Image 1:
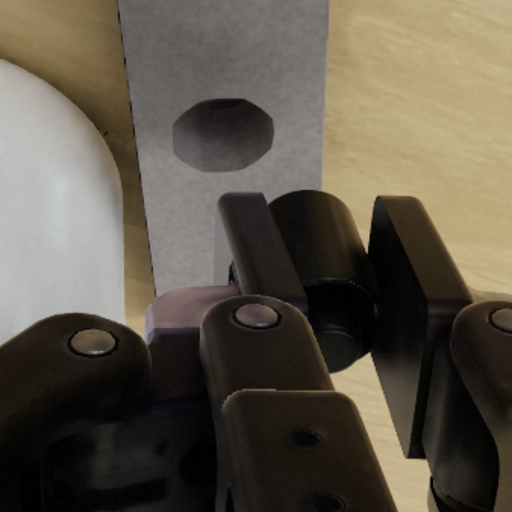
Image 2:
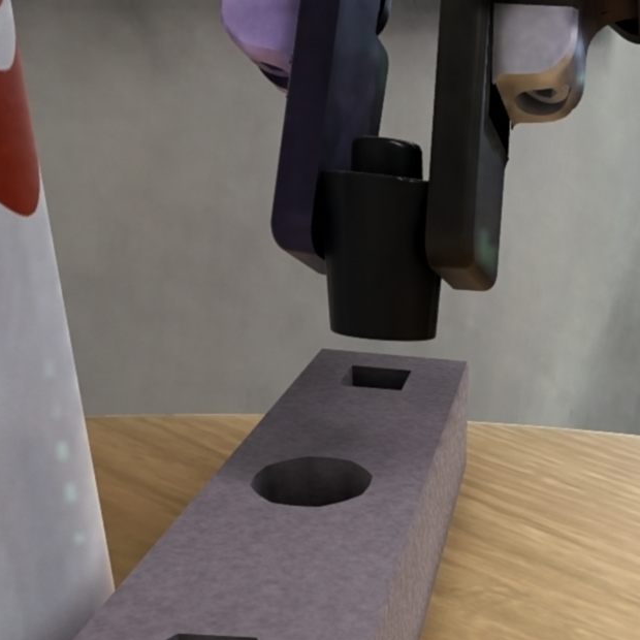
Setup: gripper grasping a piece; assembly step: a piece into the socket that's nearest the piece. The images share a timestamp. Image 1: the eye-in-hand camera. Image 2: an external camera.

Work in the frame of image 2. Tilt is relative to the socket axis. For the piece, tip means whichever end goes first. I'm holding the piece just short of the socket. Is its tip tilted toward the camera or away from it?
Toward the camera.
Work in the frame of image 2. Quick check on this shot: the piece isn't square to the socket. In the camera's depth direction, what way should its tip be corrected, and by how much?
Away from the camera, 11°
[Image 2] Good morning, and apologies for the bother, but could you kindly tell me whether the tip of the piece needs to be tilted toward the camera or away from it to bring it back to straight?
Away
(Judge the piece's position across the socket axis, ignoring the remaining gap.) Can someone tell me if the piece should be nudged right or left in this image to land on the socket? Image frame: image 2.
It should be nudged left.
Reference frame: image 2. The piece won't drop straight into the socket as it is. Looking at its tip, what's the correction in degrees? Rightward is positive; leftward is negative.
+2°
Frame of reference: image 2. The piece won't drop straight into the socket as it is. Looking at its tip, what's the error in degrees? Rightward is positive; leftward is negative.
-2°
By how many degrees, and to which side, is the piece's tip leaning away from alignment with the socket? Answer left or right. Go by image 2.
2 degrees, left
